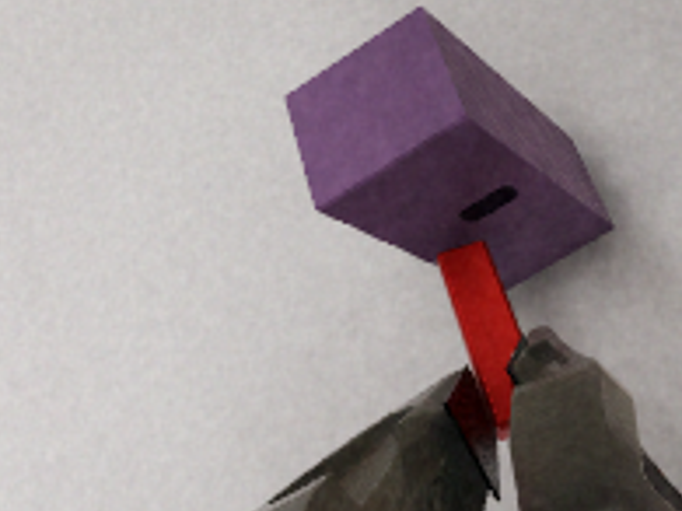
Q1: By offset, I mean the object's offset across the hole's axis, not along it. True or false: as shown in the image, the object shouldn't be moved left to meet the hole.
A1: True
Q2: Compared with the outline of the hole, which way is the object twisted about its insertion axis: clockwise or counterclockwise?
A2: It's twisted clockwise.
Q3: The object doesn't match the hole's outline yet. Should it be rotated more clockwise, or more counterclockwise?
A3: It should be rotated more counterclockwise.
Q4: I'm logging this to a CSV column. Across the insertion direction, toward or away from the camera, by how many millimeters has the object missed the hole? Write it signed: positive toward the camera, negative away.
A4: -8.3
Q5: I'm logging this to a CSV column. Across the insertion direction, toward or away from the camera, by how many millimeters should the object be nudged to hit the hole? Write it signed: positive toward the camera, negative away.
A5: 8.3
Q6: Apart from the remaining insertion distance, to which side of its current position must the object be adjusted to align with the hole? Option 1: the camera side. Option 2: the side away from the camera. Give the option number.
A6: 1
